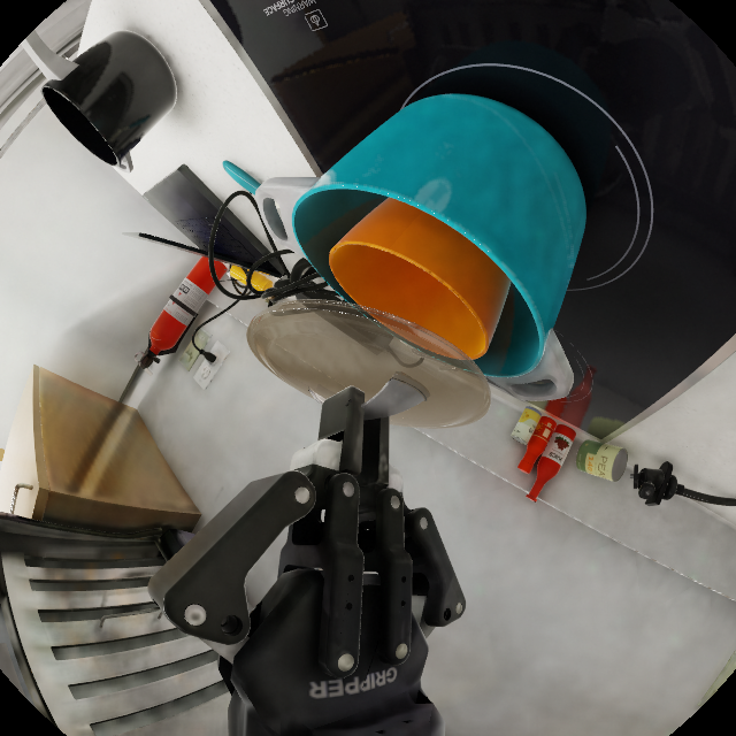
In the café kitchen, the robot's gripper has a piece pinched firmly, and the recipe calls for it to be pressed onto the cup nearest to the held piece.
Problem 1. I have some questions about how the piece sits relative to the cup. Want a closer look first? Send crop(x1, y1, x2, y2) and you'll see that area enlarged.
crop(160, 120, 590, 550)
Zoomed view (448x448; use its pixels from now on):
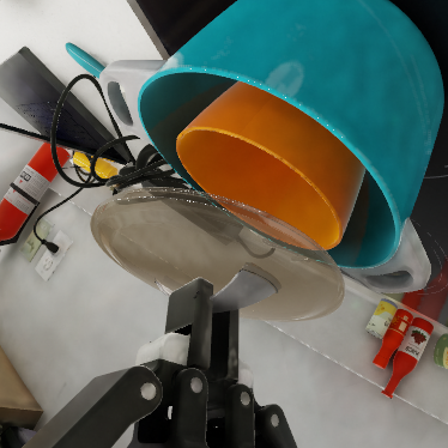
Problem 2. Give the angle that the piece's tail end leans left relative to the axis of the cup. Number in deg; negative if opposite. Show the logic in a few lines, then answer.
Leading end at [215, 266]
10 mm back along its center line: [208, 286]
If it were straight, that would be at [202, 285]
The difference has a component of 5.7 px right
At about 2.32 px/mm, that's 5.7 / 2.32 = 2.5 mm
Its tail end leans asin(2.5 / 10) = 14° that way, so its leading end points left
Final answer: -14
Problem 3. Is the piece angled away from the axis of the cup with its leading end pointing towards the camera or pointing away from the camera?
away
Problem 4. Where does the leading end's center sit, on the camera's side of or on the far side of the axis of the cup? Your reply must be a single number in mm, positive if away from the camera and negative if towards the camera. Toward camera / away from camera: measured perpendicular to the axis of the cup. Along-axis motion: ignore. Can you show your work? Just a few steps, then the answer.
Leading end at [215, 266], cup at [254, 196]
Gap along the axis ≈ 30.4 mm
Pushed straight on, it lands at [251, 210]
Its miss has a component of 13.8 px away from the camera
Scale that way ≈ 0.77 px/mm
Offset = 13.8 / 0.77 = 17.9 mm
Final answer: 17.9
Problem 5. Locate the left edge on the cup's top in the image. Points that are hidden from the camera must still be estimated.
[174, 146]
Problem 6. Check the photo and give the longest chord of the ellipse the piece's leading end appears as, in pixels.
256
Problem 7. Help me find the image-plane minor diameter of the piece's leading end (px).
104
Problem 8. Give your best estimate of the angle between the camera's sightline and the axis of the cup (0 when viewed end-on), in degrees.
69
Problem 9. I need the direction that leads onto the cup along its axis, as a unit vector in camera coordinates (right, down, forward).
[0.54, -0.83, 0.15]
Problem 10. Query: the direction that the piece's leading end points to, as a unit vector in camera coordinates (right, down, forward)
[0.28, -0.88, 0.39]
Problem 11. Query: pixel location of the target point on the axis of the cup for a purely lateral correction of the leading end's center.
[213, 258]
